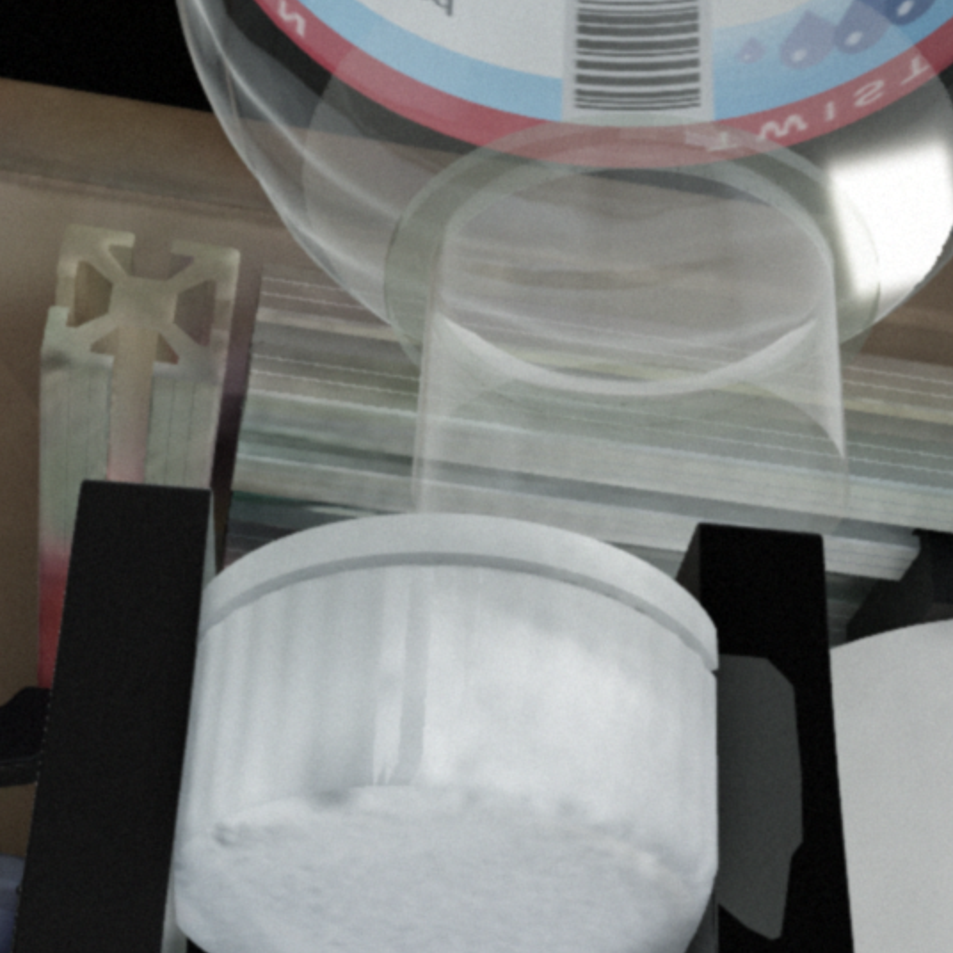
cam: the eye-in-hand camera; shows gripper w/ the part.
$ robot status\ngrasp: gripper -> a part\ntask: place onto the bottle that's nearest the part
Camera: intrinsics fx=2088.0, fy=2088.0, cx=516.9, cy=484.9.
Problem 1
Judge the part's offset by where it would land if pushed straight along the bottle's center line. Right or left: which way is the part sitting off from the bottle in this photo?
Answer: left
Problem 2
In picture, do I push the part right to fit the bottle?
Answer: Yes
